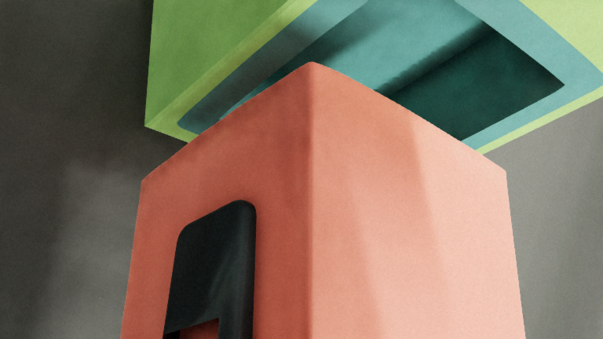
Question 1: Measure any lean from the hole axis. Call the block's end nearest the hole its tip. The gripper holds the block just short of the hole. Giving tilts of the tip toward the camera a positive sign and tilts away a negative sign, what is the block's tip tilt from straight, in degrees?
-2°

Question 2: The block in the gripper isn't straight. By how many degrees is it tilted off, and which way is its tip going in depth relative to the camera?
2°, tip away from the camera

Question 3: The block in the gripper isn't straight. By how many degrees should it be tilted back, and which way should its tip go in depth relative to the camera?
2°, tip toward the camera

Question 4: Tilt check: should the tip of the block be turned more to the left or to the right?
left

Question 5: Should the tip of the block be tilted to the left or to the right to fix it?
The tip should be tilted to the left.

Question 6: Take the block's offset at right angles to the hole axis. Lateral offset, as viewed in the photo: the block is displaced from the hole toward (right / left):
Left

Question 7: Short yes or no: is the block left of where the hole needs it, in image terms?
Yes
